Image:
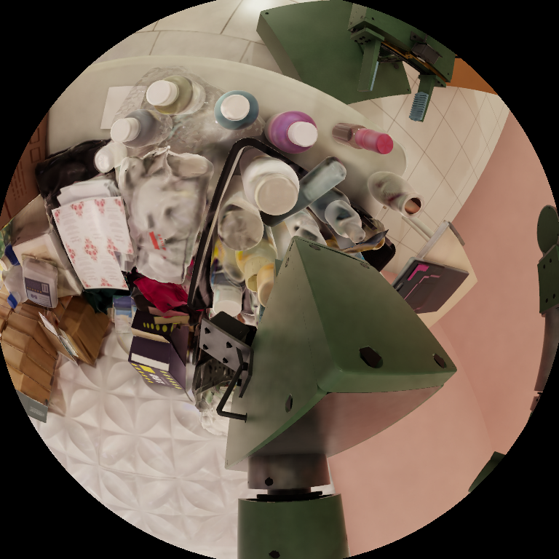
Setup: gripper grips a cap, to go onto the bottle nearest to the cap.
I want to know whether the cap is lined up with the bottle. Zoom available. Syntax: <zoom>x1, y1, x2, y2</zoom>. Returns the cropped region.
<zoom>220, 220, 320, 320</zoom>
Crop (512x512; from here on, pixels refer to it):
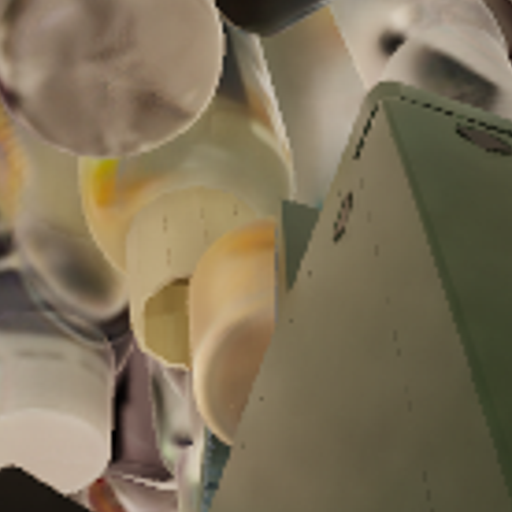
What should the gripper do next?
Tilt the cap's back end 14.6 degrees away from the viewer, pivoting on its leading end. Shift the cap 17.2 mm to the left and 12.1 mm away from the viewer. Then guide it straight on.
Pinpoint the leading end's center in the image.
(280, 297)
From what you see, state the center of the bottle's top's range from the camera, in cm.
23.0 cm
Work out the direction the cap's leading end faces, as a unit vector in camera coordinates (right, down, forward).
[-0.13, -0.51, 0.85]
